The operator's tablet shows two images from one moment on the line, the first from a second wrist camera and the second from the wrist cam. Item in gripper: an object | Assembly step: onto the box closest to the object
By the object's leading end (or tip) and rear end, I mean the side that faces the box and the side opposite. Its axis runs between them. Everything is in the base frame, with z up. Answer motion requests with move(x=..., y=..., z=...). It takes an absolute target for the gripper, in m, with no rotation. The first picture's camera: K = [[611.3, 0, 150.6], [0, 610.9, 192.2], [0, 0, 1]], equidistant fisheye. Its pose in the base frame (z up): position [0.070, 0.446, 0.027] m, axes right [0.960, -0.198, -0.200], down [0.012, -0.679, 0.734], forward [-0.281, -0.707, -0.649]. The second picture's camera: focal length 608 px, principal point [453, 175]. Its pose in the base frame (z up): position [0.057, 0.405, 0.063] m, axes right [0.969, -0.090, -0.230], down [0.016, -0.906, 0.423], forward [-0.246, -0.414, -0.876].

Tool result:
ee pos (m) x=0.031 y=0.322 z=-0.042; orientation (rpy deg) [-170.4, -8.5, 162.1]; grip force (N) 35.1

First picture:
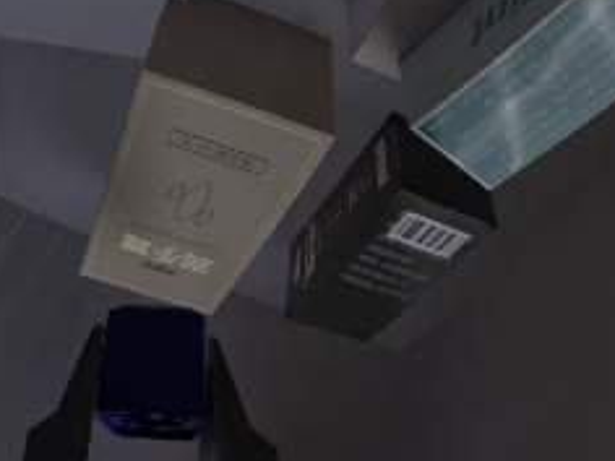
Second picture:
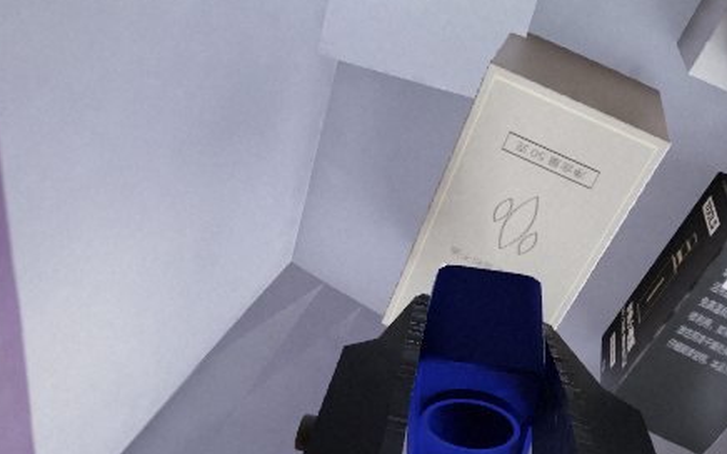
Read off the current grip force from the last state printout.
35.1 N
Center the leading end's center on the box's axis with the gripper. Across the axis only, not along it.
move(x=0.031, y=0.322, z=-0.042)
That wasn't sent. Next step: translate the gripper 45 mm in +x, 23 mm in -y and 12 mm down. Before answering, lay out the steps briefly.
Now at x=0.031 y=0.322 z=-0.042
Move by x=0.045 y=-0.023 z=-0.012
x: 0.031 + 0.045 = 0.076
y: 0.322 - 0.023 = 0.299
z: -0.042 - 0.012 = -0.054
So: move(x=0.076, y=0.299, z=-0.054)
